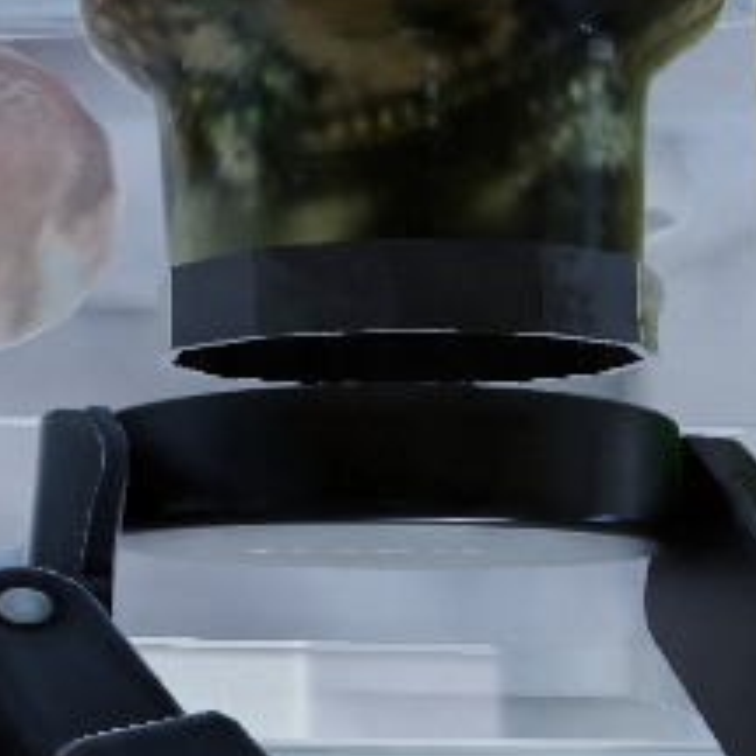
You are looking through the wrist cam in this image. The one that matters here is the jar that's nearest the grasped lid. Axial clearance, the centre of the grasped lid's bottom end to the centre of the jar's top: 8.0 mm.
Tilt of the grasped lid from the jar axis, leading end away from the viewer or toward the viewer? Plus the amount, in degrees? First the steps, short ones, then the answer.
If it were straight, the grasped lid would be seen about 86° from end-on
It's seen about 81° from end-on
Its rear end leans 86 - 81 = 5° toward the viewer, so its leading end points away from the viewer
=> 5° away
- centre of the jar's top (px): [400, 362]
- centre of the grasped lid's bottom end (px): [374, 432]
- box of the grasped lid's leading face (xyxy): [89, 381, 677, 469]
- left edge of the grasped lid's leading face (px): [93, 433]
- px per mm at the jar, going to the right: 9.5
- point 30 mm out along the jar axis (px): [407, 649]
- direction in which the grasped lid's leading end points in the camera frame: [0.03, -0.96, 0.27]
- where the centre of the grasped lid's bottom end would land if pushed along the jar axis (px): [372, 355]
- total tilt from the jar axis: 4°
